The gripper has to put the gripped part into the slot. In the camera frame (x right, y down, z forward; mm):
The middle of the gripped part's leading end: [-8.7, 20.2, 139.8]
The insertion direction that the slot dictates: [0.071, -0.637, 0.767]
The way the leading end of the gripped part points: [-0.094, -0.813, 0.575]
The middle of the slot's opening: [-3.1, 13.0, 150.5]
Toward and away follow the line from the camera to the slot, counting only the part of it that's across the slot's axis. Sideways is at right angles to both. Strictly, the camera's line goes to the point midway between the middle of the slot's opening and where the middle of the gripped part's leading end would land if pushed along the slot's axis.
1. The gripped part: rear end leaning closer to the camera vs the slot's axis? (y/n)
no
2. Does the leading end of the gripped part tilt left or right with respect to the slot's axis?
left
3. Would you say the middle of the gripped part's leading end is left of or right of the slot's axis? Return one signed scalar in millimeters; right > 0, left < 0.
-4.8
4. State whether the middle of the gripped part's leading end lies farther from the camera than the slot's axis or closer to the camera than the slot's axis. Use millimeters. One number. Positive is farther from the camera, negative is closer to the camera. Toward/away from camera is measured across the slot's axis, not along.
-0.8
